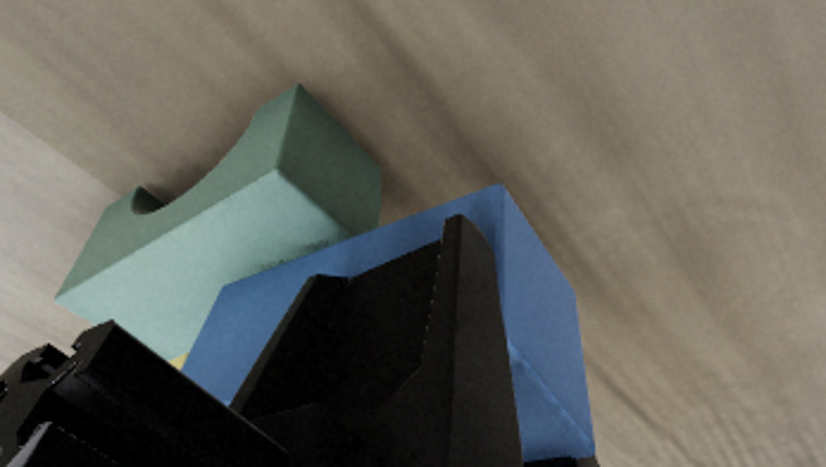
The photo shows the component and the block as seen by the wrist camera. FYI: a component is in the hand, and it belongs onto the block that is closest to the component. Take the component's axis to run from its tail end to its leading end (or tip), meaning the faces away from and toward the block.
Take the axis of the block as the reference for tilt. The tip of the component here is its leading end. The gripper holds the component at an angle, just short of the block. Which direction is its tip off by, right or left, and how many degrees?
Right, 8.6 degrees
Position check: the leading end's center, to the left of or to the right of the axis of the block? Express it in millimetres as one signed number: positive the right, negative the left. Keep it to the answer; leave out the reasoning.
33.1
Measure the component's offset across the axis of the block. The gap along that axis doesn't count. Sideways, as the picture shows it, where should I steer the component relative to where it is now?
Further left
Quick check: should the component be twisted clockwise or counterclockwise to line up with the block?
counterclockwise
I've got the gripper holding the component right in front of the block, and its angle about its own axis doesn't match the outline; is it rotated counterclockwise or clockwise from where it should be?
It's rotated 1.8° clockwise from where it should be.
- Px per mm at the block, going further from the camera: 3.1
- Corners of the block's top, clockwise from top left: [48, 302], [275, 168], [381, 263], [163, 366]
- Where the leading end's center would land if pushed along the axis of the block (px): [387, 265]
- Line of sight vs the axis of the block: 54.4 degrees
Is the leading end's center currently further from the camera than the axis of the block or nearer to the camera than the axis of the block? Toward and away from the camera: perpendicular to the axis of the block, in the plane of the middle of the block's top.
Nearer
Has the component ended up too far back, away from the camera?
No
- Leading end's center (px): [387, 287]
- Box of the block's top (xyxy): [48, 168, 381, 366]
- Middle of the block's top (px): [210, 283]
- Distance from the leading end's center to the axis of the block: 35.4 mm
